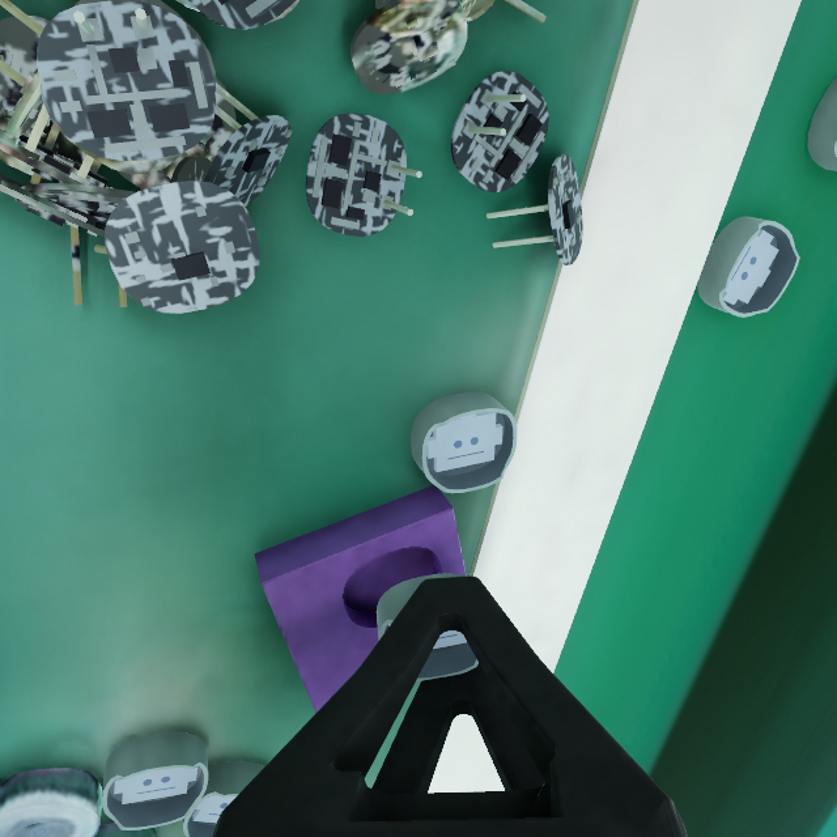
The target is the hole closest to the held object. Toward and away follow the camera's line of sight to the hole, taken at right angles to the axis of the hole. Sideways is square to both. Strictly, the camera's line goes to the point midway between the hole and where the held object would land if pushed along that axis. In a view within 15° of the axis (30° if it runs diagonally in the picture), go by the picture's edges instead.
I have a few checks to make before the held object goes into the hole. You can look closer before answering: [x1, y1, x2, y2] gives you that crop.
[320, 460, 560, 700]
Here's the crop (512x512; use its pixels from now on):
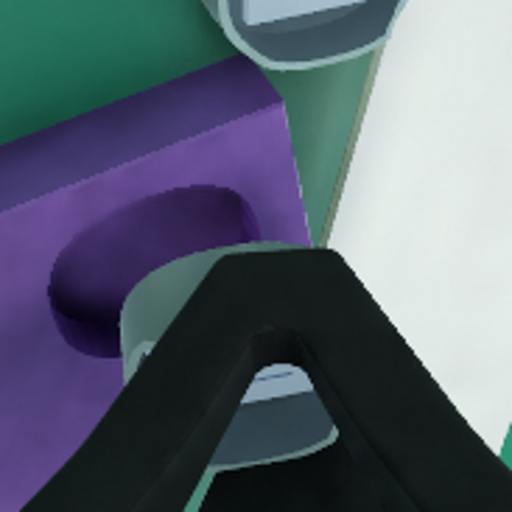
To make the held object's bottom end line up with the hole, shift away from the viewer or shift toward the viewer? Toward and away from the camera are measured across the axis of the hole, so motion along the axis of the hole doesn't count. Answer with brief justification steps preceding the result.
Leading end at (236, 319), hole at (158, 273)
Gap along the axis ≈ 15.1 mm
Pushed straight in, it lands at (194, 243)
Its miss has a component of 7.6 px toward the viewer
Scale that way ≈ 5.48 px/mm
Offset = 7.6 / 5.48 = 1.4 mm
Answer: Away
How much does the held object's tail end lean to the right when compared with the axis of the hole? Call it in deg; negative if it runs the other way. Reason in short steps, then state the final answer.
Leading end at (236, 319)
10 mm back along its center line: (247, 381)
If it were straight, that would be at (267, 375)
The difference has a component of 20.0 px to the left
At about 8.51 px/mm, that's 20.0 / 8.51 = 2.4 mm
Its tail end leans asin(2.4 / 10) = 14° that way, so its leading end points to the right
Answer: -14
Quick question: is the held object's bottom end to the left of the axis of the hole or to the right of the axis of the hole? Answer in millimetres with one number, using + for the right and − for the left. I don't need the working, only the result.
6.1
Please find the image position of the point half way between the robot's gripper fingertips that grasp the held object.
(290, 341)
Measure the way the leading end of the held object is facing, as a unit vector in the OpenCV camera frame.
[-0.12, -0.47, 0.87]
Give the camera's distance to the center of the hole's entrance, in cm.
18.9 cm
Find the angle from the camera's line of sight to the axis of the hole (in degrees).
44
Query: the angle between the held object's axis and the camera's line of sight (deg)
46
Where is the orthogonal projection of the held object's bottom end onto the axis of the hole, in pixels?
(197, 350)
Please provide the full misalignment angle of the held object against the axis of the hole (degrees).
14
